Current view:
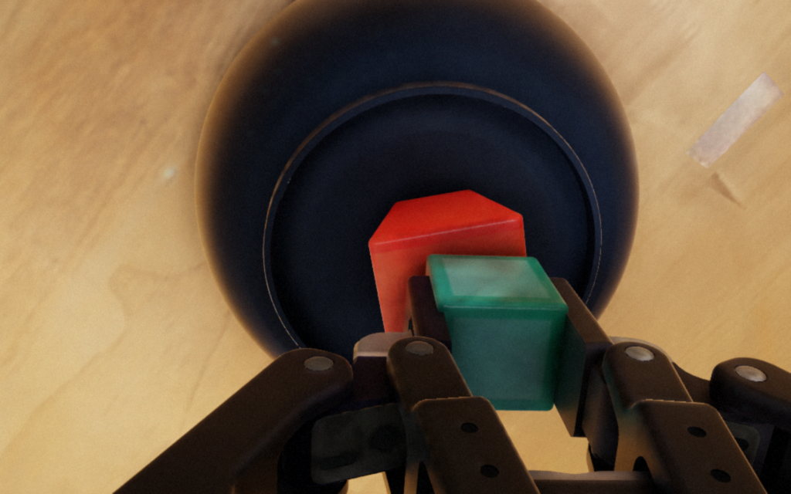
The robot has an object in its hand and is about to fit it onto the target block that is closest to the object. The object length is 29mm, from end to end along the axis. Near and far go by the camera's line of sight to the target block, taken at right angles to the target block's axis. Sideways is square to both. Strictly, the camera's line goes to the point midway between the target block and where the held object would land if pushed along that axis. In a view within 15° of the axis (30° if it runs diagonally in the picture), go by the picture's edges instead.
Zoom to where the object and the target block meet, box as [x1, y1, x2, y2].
[310, 120, 660, 470]
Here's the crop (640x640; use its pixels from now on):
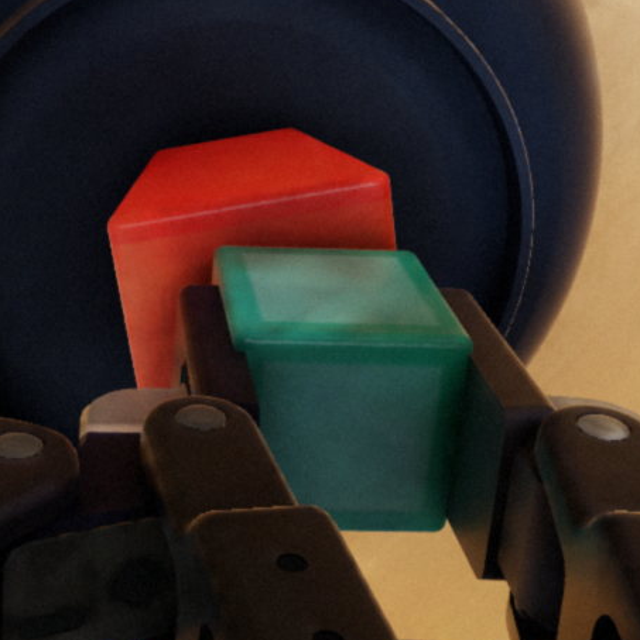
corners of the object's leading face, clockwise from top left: (213, 242), (416, 248), (393, 420), (201, 416)
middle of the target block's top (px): (266, 321)
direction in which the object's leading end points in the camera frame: [-0.05, -0.35, 0.93]
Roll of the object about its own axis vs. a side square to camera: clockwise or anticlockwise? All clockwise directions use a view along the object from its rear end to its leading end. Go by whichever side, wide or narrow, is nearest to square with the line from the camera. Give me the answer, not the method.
clockwise
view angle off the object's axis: 27°
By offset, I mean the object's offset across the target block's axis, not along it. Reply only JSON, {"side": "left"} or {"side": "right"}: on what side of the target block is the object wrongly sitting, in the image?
{"side": "right"}
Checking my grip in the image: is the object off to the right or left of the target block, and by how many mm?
Right, 5 mm
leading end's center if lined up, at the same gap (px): (268, 327)
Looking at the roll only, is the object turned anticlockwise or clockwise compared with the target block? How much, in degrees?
clockwise, 12°
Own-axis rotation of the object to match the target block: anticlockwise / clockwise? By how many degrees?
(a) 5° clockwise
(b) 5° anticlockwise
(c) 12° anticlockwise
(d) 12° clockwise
c
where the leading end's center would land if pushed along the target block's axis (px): (303, 328)
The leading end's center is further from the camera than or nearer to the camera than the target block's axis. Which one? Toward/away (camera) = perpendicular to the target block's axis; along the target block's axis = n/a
further
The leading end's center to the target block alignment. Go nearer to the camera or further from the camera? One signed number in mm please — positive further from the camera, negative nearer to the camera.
-3
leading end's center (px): (306, 334)
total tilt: 1°
